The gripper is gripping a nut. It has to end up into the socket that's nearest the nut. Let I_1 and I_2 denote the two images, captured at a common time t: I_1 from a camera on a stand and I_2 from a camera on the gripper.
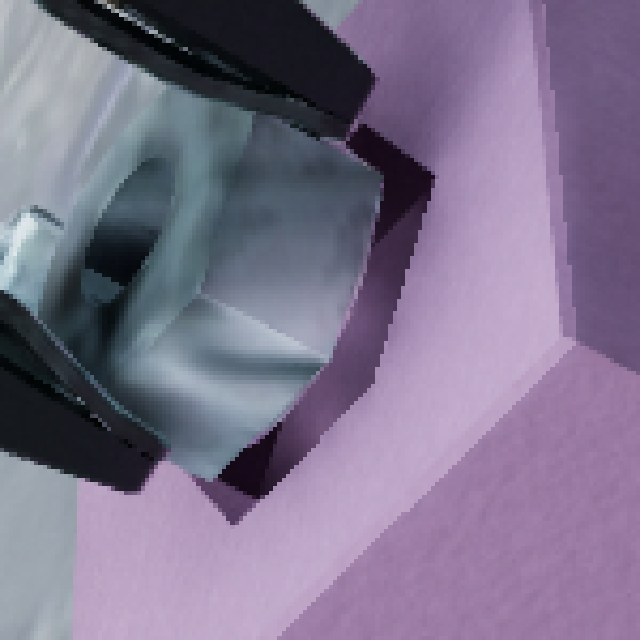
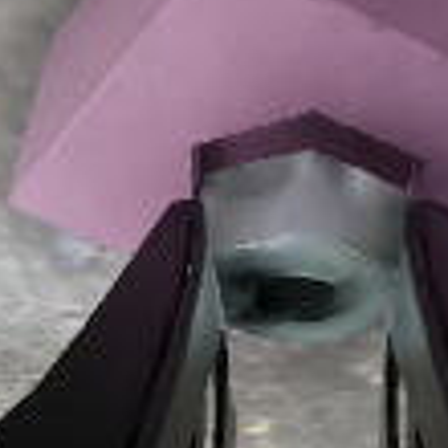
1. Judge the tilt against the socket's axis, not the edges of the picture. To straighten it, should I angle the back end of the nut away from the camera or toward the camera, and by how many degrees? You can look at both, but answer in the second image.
Toward the camera, 2 degrees
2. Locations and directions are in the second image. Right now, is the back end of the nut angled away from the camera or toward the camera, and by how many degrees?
Away from the camera, 2 degrees
